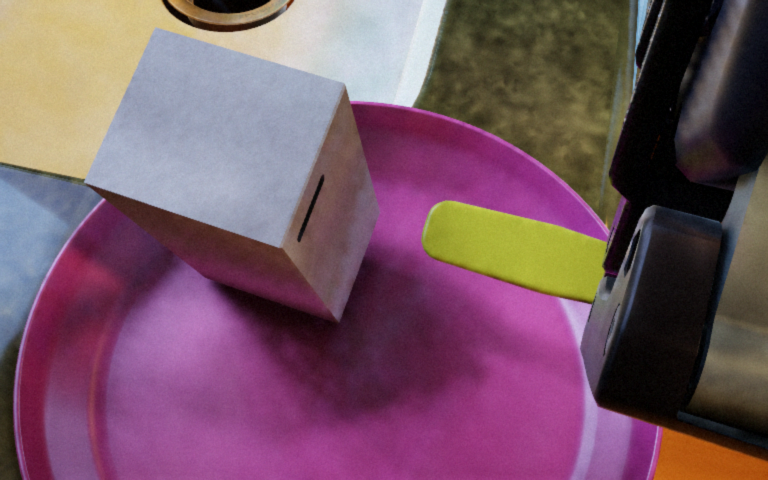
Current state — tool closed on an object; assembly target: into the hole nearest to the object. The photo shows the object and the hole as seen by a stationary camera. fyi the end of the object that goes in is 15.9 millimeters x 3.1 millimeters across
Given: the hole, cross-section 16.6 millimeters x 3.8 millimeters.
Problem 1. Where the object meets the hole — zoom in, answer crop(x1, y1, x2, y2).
crop(150, 50, 560, 460)
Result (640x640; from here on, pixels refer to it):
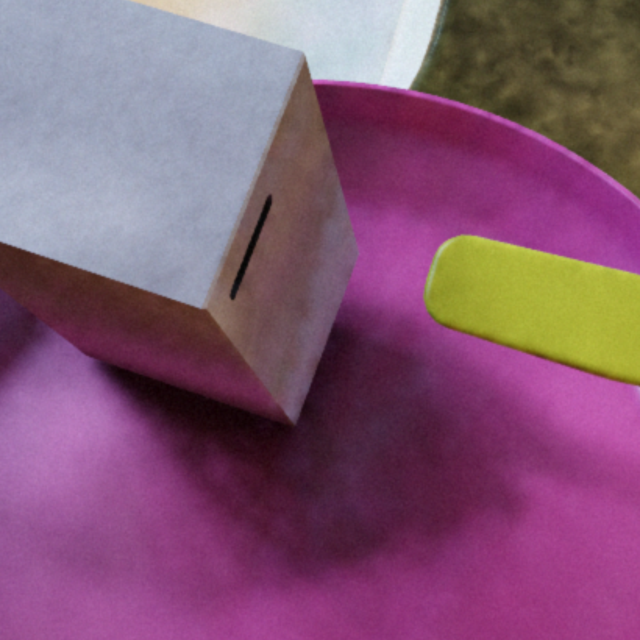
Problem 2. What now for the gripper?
Shift the object 4.4 mm toward the bottom of the picture and 6.6 mm toward the viewer. Then push it straight in.
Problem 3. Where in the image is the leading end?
(428, 272)
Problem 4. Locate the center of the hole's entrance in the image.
(251, 246)
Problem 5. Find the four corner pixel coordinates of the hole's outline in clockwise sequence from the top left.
(269, 191), (273, 200), (233, 302), (228, 295)
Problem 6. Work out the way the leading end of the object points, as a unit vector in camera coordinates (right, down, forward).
[-0.95, -0.28, 0.16]
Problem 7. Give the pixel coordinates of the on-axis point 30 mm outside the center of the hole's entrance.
(446, 310)
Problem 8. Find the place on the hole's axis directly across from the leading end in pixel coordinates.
(414, 299)
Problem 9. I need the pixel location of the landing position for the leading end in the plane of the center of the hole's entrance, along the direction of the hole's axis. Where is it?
(270, 221)
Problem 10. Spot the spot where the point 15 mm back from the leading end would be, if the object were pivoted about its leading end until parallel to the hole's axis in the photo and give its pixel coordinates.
(526, 303)
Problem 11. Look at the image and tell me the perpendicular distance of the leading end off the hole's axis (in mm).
8.0 mm
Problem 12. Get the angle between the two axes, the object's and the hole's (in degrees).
2 degrees
